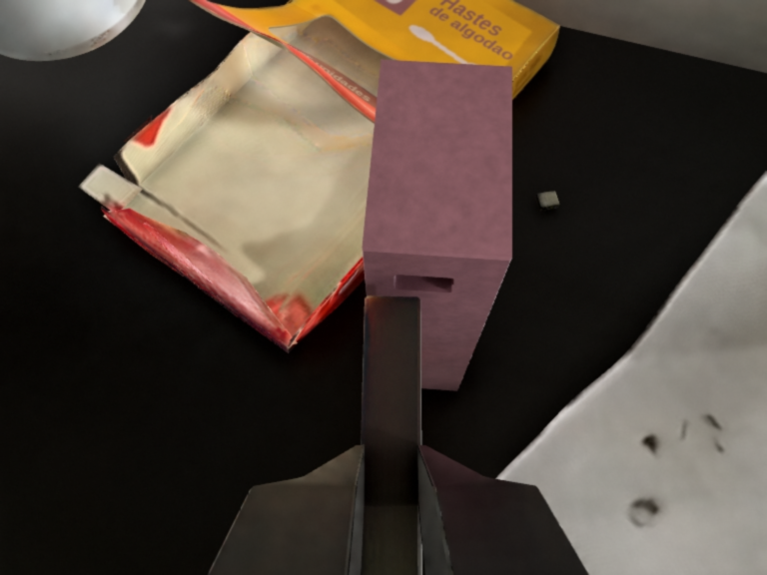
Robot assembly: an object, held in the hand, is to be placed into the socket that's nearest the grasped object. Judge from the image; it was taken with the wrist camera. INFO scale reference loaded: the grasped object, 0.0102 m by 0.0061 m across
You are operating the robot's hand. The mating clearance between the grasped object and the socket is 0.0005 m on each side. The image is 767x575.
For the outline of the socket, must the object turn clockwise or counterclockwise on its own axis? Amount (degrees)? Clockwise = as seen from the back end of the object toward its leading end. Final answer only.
1° counterclockwise
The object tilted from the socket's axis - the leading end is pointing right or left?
Left
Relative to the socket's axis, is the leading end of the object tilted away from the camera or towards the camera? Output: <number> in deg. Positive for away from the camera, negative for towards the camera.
-3
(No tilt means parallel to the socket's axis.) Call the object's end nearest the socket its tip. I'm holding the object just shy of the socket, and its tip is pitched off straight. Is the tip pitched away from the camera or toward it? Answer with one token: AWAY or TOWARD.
TOWARD
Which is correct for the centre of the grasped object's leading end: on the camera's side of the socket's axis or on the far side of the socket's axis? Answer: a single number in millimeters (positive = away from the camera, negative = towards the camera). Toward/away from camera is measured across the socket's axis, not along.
-0.2
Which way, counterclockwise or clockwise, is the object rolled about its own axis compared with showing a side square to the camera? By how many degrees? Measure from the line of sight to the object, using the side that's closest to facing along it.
1° clockwise
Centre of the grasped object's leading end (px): (392, 300)
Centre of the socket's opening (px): (424, 283)
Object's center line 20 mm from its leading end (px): (391, 409)
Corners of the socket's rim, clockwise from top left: (394, 274), (455, 278), (452, 293), (394, 289)
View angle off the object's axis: 72°
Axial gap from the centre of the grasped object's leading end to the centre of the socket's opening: 3.7 mm
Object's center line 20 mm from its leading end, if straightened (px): (384, 408)
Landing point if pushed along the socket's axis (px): (394, 281)
